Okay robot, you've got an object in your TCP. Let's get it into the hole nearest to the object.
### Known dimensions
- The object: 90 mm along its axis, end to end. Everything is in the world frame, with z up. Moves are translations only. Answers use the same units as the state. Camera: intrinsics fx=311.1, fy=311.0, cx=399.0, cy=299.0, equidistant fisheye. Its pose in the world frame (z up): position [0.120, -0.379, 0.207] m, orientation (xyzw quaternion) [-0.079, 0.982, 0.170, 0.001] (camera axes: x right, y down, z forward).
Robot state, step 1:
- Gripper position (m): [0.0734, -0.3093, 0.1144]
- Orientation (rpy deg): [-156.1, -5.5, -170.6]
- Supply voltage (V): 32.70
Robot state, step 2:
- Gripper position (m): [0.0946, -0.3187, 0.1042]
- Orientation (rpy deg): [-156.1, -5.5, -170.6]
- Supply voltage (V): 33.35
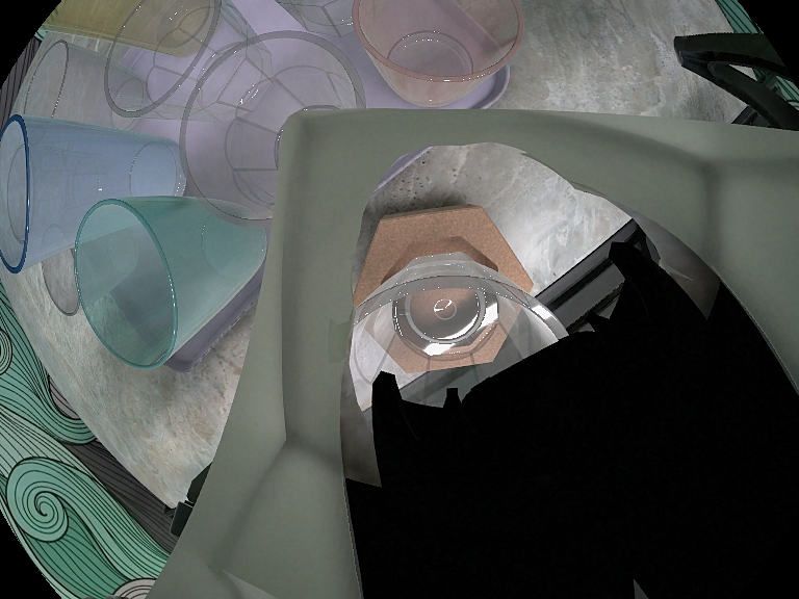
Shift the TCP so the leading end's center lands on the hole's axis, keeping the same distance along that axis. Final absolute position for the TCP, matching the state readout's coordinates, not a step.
[0.0961, -0.3221, 0.1042]

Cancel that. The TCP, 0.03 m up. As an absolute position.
[0.0946, -0.3187, 0.1342]

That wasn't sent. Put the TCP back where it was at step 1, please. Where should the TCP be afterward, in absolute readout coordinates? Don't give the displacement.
[0.0734, -0.3093, 0.1144]
